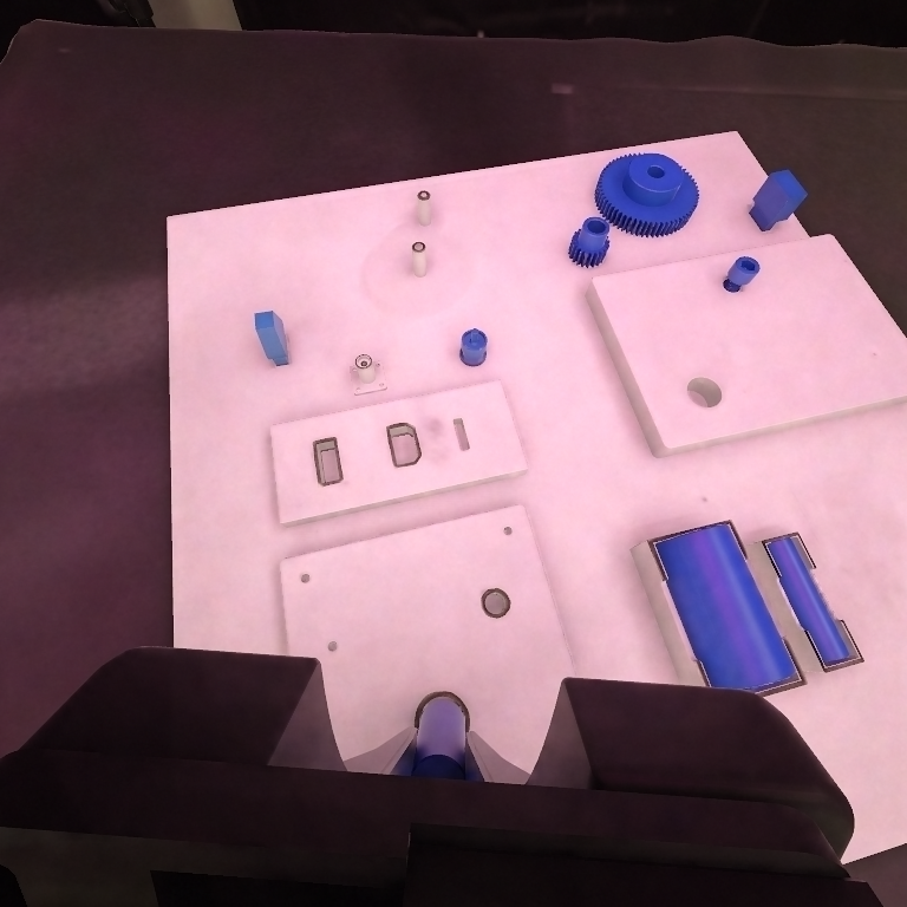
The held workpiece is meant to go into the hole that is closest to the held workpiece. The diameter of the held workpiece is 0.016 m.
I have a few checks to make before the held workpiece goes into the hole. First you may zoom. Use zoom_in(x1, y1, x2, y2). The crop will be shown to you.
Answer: zoom_in(400, 670, 530, 800)
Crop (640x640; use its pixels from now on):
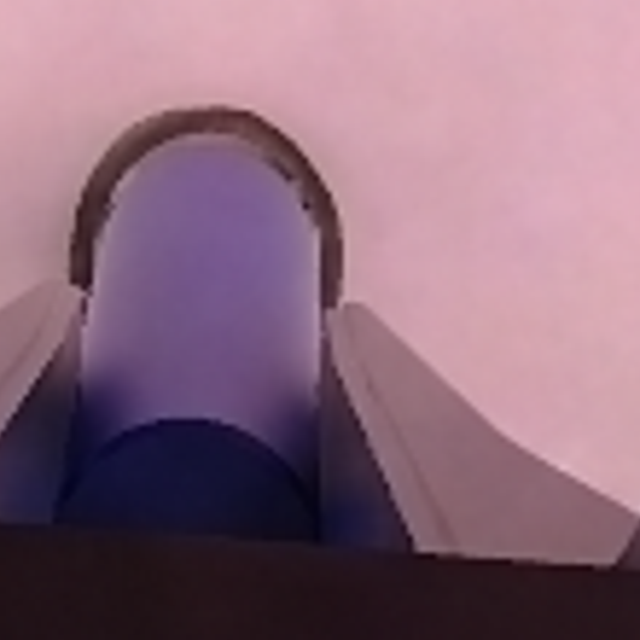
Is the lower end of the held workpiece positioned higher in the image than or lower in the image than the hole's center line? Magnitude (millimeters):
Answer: Higher, 1.6 mm
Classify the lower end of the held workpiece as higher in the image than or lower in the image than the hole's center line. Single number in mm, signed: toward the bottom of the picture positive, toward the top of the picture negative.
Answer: -1.6
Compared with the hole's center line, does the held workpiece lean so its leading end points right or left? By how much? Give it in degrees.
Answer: Right, 1 degree
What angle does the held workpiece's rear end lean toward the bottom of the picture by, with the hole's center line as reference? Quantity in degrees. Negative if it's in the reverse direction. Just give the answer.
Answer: 10
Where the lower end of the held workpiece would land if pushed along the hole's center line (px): [209, 235]
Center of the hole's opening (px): [207, 259]
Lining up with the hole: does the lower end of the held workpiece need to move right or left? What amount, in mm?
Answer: Left, 0.1 mm
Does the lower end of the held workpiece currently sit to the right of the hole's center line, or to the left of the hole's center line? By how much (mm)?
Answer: Right, 0.1 mm
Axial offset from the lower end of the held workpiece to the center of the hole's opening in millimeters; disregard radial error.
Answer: Hard to tell when looking along the axis: probably 0 to 21 mm. A side view would settle it.
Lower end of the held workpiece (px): [208, 261]
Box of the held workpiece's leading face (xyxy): [100, 143, 316, 381]
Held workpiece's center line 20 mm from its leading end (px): [200, 369]
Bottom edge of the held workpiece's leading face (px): [208, 381]
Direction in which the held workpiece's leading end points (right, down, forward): [0.00, 0.21, 0.98]
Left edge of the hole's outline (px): [93, 259]
